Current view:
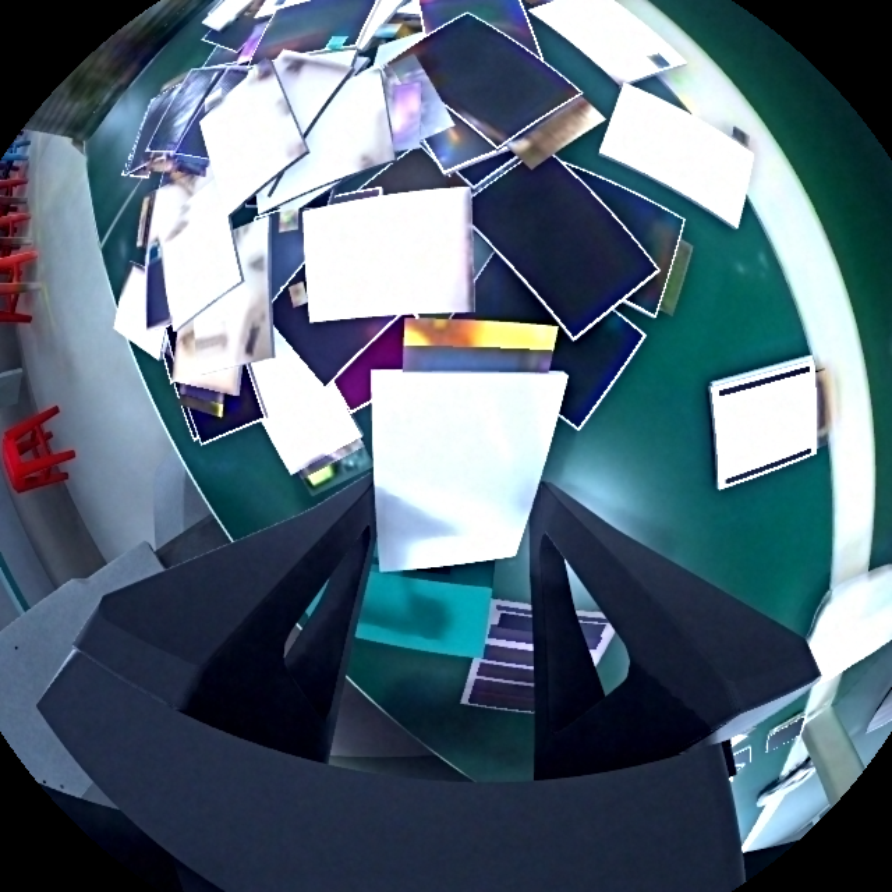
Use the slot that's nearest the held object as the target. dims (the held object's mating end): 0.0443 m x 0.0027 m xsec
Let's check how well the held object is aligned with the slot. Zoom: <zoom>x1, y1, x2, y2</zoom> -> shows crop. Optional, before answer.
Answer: <zoom>220, 300, 620, 700</zoom>
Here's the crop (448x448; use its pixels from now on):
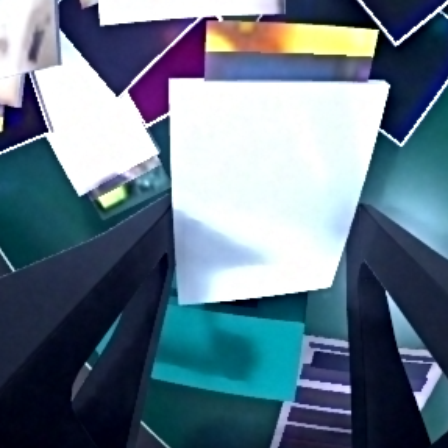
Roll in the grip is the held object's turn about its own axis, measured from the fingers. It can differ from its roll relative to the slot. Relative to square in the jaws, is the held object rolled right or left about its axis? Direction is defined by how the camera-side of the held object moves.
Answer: right
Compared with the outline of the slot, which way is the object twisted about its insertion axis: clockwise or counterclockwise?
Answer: It's twisted counterclockwise.
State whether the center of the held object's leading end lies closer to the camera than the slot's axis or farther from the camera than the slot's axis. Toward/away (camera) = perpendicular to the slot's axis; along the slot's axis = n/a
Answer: closer
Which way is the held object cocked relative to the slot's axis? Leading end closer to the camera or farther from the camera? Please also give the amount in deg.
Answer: 1° farther
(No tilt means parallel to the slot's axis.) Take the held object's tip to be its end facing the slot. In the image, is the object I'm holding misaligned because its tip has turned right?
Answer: No
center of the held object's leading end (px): [256, 294]
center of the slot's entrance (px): [187, 294]
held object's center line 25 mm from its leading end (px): [267, 230]
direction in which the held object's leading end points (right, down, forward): [-0.09, 0.83, 0.55]
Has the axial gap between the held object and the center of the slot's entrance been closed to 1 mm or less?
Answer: no
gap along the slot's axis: 11 mm
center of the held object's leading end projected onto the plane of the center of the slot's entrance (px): [257, 315]
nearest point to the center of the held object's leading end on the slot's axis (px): [182, 272]
